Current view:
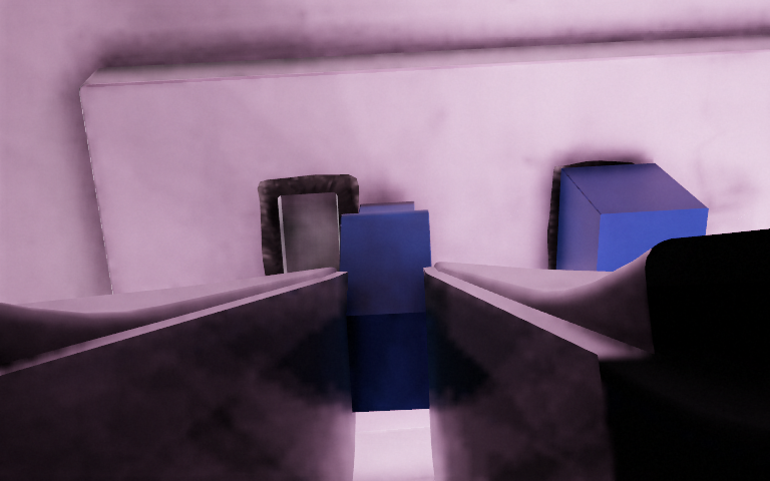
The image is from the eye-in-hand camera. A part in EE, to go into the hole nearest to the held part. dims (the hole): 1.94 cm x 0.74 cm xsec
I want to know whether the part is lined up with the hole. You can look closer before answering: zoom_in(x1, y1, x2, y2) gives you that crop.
zoom_in(160, 51, 590, 481)
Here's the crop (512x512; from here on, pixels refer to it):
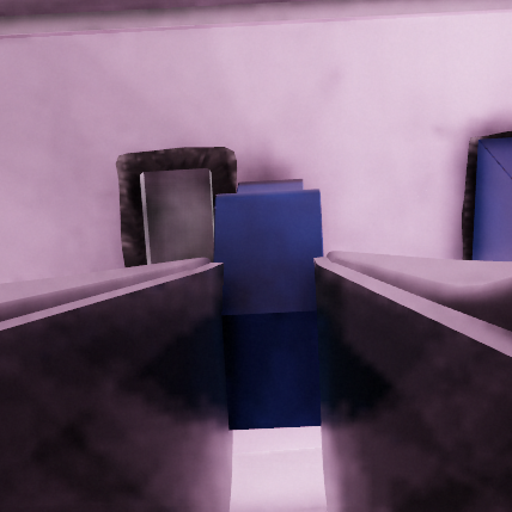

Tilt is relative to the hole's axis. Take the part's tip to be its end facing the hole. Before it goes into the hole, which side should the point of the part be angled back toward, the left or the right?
It should be angled back toward the left.

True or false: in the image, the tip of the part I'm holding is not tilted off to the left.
True

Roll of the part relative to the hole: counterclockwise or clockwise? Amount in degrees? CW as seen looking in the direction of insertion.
1 degree counterclockwise

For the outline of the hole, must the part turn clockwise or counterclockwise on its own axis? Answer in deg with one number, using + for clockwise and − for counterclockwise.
1

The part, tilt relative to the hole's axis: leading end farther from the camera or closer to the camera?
farther

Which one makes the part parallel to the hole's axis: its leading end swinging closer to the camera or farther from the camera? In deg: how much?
8 degrees closer

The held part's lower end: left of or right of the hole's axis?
right

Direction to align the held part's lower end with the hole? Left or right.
left
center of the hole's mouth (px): (181, 256)
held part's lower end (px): (276, 268)
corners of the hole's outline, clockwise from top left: (138, 171), (211, 167), (221, 335), (152, 340)
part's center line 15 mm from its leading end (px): (274, 320)
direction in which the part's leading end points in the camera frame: [0.02, -0.26, 0.96]
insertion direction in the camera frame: [-0.09, -0.38, 0.92]
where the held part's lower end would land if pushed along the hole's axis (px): (272, 252)
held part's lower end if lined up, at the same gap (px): (181, 273)
